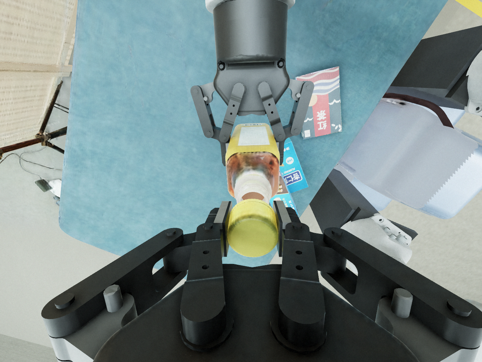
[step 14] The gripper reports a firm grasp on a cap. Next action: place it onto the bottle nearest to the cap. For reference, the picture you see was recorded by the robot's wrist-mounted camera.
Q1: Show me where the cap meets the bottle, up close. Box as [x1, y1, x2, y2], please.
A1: [210, 150, 310, 250]
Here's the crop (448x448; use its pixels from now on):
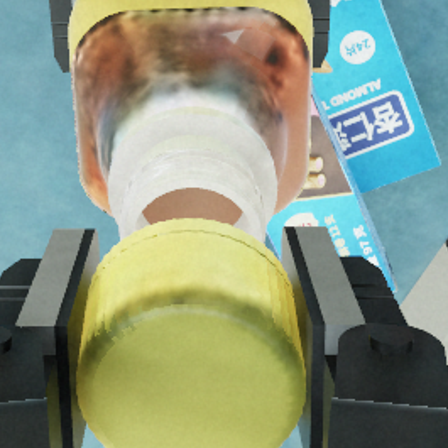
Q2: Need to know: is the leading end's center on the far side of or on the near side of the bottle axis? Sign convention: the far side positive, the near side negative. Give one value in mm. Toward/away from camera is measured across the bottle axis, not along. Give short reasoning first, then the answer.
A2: Leading end at (190, 304), bottle at (192, 240)
Gap along the axis ≈ 28.8 mm
Pushed straight on, it lands at (190, 211)
Its miss has a component of 29.5 px to the near side
Scale that way ≈ 4.88 px/mm
Offset = 29.5 / 4.88 = 6.0 mm
=> -6.0
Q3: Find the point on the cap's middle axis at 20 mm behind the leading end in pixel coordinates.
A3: (190, 392)
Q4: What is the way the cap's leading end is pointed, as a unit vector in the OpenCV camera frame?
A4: [0.04, -0.42, 0.90]
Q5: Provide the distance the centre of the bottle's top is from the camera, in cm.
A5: 17.8 cm
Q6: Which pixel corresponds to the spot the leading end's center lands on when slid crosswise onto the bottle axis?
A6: (192, 337)
